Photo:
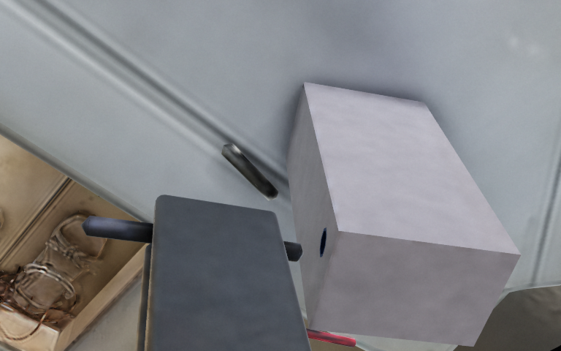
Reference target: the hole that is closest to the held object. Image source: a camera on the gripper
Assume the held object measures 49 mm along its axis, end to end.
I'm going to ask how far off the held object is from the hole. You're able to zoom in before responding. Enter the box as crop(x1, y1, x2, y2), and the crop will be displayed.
crop(260, 200, 370, 310)
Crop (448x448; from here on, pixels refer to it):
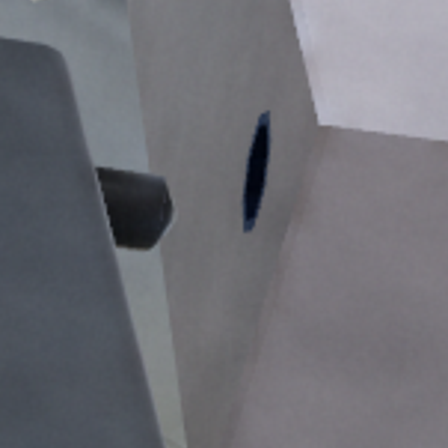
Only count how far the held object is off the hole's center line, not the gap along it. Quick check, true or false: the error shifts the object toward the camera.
True
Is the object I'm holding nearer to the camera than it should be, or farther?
It's nearer than it should be.
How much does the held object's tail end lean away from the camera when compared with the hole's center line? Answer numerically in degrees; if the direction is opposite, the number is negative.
-7
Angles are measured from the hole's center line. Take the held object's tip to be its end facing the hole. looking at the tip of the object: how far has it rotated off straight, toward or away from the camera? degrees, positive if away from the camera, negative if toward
+7°
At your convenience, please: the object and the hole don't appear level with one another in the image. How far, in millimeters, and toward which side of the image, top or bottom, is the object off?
Toward the bottom, 3.1 mm
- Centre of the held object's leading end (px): x=180, y=216
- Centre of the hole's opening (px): x=256, y=172
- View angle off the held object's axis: 71°
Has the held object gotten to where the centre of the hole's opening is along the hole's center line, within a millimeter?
No
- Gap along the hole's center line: 5.9 mm
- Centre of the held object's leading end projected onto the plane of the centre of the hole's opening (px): x=281, y=229
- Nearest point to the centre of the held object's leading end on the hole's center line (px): x=160, y=159
